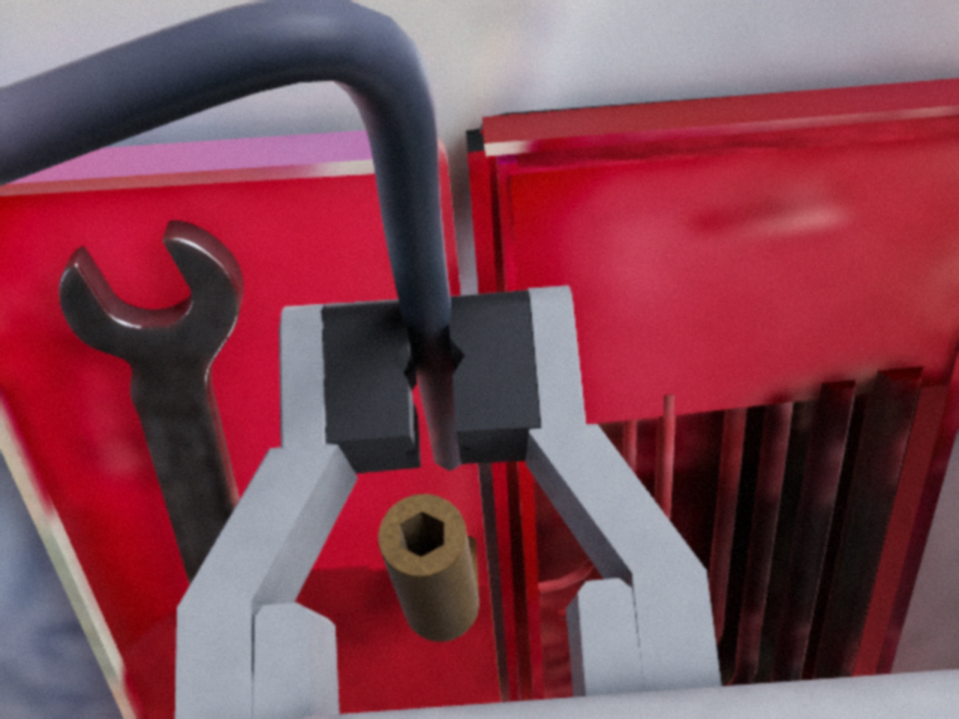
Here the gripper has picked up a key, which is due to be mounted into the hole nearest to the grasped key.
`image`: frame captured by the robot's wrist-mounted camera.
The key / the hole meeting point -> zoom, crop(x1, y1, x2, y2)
crop(310, 380, 560, 630)
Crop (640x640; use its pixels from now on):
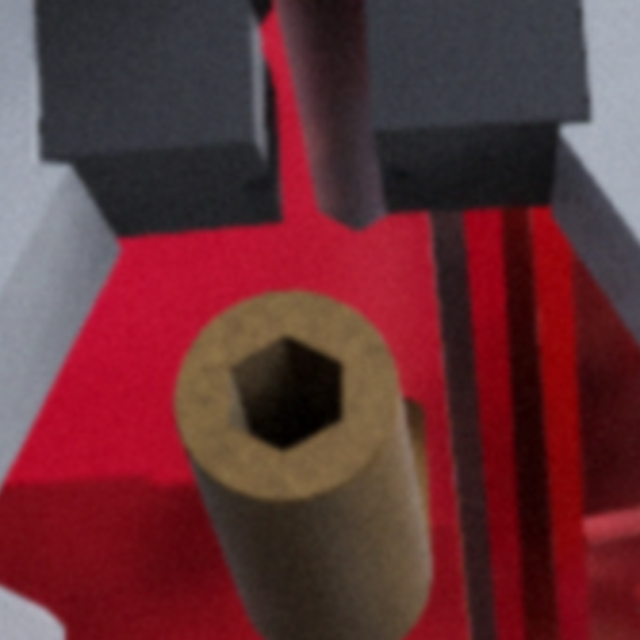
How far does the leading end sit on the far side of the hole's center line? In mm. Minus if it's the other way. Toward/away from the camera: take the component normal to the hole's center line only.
0.5
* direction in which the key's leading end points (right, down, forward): [0.02, 0.33, 0.94]
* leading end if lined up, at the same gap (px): (238, 222)
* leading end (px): (357, 187)
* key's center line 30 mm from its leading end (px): (334, 56)
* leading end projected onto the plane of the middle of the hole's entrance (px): (389, 362)
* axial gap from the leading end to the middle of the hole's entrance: 30.8 mm
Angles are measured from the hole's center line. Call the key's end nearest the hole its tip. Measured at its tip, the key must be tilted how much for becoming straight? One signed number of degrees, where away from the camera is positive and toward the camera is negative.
-11°
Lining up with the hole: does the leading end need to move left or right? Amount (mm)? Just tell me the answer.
left, 8.3 mm
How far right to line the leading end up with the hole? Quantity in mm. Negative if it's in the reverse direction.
-8.3
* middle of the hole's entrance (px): (285, 393)
